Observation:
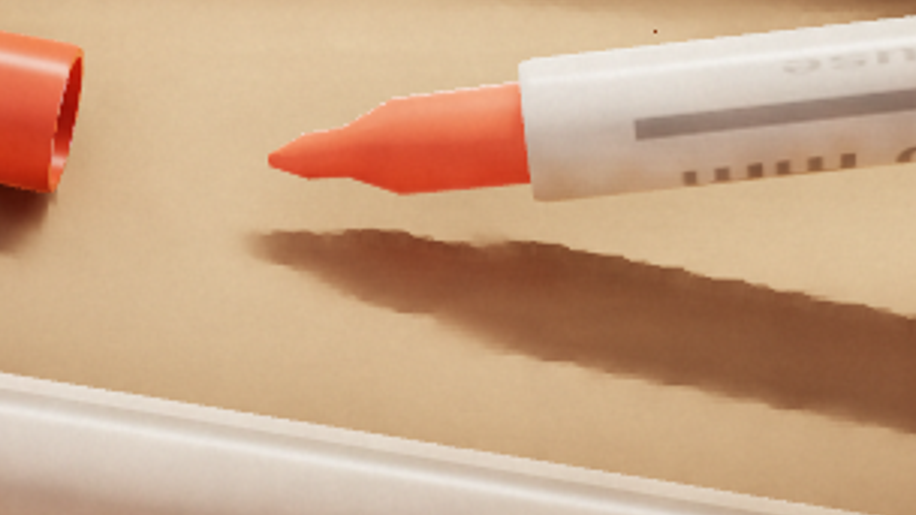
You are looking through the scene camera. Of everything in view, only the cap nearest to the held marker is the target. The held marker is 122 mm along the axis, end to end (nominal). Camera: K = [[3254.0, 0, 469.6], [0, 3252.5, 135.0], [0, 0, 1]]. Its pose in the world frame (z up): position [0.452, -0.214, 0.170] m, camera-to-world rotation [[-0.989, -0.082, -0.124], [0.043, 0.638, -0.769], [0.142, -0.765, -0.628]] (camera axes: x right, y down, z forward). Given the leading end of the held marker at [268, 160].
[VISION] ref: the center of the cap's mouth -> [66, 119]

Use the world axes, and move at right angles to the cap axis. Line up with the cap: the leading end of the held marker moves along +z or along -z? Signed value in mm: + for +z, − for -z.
0
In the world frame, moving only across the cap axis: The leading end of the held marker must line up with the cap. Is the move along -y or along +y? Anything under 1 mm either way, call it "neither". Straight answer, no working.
neither
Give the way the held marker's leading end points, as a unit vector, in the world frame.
[0.97, -0.01, -0.25]
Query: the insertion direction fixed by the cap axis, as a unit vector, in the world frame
[0.98, -0.18, 0.00]
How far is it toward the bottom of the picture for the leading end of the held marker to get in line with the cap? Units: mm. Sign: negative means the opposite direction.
0
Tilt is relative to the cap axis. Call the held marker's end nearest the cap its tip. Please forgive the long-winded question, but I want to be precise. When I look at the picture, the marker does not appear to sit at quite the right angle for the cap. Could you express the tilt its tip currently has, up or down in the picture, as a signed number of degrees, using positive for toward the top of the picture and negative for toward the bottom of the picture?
-17°
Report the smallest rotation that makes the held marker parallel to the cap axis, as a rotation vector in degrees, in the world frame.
[-3, -15, -9]
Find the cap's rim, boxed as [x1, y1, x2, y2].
[51, 56, 81, 182]
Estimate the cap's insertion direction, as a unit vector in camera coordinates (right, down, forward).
[-0.98, -0.20, 0.01]
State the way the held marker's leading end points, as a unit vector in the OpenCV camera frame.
[-0.99, 0.11, 0.05]
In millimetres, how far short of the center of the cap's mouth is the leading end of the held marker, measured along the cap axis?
16 mm
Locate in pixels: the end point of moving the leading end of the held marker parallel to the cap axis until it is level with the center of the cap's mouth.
[67, 120]
